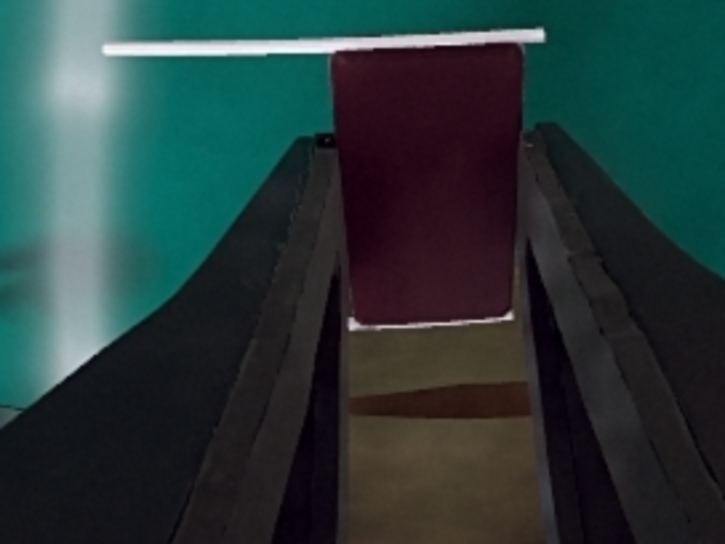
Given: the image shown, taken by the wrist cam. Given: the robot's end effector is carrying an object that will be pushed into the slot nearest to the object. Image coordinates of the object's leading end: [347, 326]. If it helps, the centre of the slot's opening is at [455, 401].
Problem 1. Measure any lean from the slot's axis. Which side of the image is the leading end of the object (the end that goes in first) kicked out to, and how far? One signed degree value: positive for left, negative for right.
-3.7°
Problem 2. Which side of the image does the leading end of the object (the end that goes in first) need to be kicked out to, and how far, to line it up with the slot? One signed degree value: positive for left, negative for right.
3.7°
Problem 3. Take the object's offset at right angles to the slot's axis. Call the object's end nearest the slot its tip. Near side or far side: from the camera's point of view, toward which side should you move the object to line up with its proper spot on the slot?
Far side
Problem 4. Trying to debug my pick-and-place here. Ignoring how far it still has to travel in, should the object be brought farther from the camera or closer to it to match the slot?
Farther
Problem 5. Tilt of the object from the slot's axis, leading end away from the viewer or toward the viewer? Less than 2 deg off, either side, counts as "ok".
ok
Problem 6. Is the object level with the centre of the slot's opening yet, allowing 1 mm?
No
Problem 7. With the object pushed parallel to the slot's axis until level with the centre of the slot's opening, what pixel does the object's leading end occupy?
[350, 446]
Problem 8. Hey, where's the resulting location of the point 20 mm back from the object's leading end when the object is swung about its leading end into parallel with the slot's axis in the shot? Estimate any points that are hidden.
[346, 212]
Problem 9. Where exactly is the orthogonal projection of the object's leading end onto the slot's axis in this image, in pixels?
[466, 281]
